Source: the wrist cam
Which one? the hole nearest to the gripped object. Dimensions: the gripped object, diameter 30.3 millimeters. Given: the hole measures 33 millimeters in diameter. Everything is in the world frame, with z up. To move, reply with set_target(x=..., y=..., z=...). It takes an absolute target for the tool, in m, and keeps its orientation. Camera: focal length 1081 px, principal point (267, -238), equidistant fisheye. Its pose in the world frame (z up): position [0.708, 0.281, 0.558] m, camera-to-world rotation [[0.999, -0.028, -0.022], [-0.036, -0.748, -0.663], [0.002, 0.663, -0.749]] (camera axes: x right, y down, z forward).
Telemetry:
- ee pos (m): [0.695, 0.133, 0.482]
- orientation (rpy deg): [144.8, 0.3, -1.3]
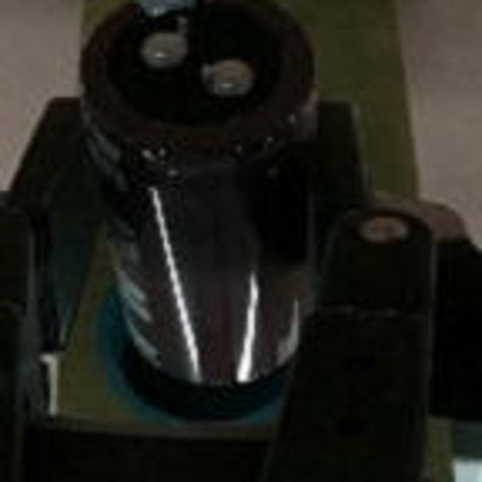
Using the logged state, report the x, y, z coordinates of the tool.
[0.695, 0.133, 0.482]
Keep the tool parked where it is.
set_target(x=0.695, y=0.133, z=0.482)
